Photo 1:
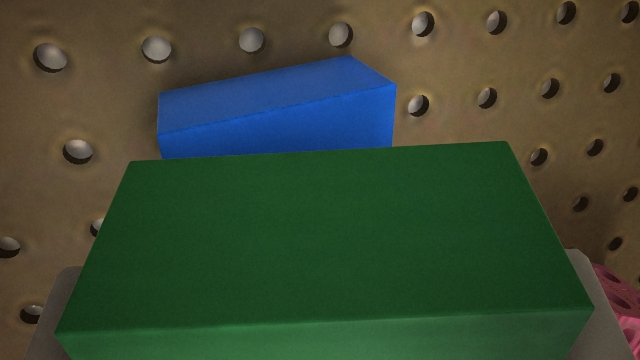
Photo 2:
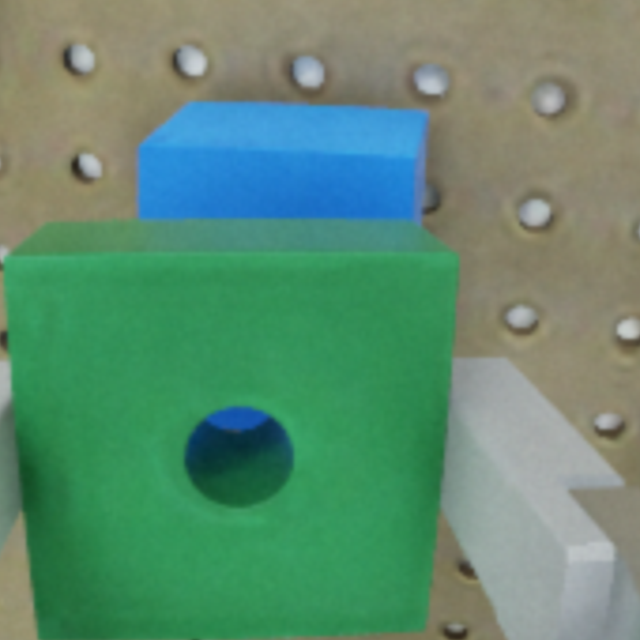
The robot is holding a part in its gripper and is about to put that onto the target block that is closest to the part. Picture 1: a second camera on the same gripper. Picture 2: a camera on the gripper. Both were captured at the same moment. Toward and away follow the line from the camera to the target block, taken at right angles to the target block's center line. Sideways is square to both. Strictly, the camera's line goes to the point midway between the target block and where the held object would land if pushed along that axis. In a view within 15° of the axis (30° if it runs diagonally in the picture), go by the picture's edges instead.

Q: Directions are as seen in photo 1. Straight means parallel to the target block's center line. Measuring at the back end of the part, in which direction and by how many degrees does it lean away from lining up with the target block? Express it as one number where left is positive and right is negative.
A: +19°
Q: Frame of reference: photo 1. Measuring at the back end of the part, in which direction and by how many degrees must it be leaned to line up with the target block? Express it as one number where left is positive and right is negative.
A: -19°
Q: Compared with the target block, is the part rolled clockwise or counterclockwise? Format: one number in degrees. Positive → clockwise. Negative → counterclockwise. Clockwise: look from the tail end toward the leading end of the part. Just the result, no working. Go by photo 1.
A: 0
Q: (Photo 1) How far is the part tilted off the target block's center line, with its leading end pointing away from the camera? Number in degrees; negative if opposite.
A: -9
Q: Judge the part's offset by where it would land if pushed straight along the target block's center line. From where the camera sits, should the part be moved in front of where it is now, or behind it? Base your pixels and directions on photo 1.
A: behind
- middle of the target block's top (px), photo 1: (293, 221)
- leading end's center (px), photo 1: (320, 266)
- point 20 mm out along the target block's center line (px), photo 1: (315, 268)
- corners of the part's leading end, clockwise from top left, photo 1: (123, 154), (508, 140), (450, 339), (199, 348)
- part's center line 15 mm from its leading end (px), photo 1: (322, 333)
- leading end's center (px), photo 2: (230, 393)
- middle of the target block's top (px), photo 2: (263, 303)
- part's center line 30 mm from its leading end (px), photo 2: (231, 462)
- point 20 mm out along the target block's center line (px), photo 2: (237, 354)
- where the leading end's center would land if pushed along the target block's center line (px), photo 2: (263, 325)
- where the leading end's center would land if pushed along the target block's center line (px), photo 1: (292, 205)
